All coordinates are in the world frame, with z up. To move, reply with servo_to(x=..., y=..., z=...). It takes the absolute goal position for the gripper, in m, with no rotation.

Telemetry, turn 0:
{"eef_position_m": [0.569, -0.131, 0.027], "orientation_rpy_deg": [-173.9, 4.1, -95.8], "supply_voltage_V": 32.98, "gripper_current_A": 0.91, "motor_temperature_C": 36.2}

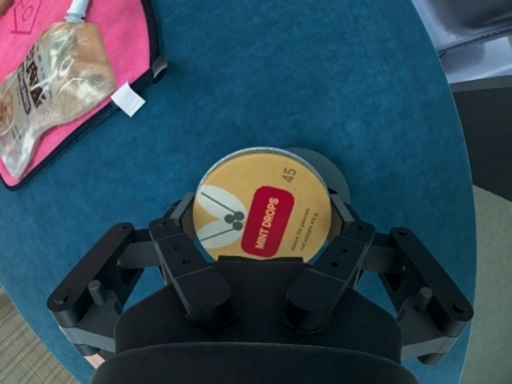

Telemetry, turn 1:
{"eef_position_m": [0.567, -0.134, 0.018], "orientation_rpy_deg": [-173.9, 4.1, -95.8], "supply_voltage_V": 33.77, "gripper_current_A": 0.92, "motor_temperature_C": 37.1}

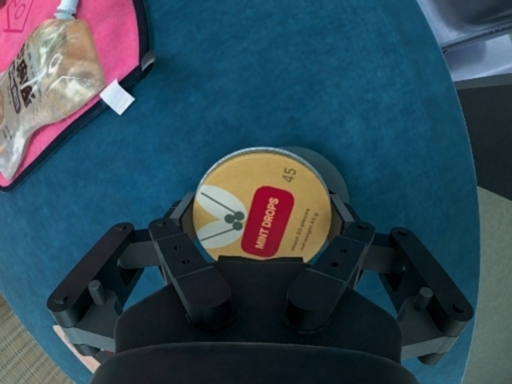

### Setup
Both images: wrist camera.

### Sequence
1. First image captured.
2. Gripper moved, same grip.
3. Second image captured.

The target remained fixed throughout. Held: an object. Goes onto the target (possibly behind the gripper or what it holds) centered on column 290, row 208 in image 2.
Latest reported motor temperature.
37.1 C
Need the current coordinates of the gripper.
[0.567, -0.134, 0.018]
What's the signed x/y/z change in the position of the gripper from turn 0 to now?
[-0.002, -0.003, -0.009]
